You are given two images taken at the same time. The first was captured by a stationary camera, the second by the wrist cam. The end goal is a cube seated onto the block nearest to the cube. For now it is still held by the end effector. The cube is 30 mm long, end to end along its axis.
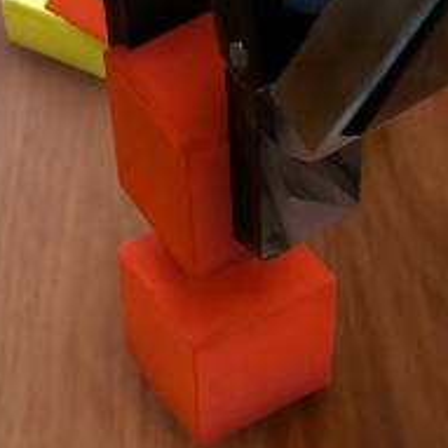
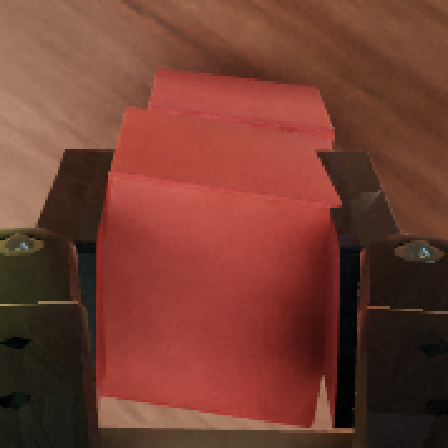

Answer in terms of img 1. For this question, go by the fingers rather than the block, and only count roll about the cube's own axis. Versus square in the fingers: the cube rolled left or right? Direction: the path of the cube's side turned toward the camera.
Left

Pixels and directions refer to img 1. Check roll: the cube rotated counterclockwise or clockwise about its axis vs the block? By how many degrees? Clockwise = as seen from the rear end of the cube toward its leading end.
2 degrees clockwise

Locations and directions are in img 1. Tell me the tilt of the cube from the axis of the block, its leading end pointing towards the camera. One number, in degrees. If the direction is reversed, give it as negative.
0

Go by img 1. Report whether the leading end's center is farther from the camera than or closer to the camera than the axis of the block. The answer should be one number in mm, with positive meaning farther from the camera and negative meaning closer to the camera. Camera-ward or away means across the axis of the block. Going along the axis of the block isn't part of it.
+4

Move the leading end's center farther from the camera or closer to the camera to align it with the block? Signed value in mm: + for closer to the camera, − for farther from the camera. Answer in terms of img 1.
+4
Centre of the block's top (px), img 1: (224, 262)
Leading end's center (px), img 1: (227, 202)
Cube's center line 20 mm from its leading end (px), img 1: (222, 115)
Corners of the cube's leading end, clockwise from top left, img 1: (117, 183), (255, 128), (341, 222), (195, 286)
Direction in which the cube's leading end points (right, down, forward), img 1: [0.04, 0.70, 0.71]
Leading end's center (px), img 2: (212, 217)
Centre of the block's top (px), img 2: (229, 212)
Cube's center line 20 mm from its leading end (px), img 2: (213, 272)
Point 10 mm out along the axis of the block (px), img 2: (230, 235)
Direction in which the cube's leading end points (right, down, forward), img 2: [0.01, -0.19, 0.98]
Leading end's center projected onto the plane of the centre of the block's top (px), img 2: (212, 192)
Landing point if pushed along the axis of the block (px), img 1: (228, 246)
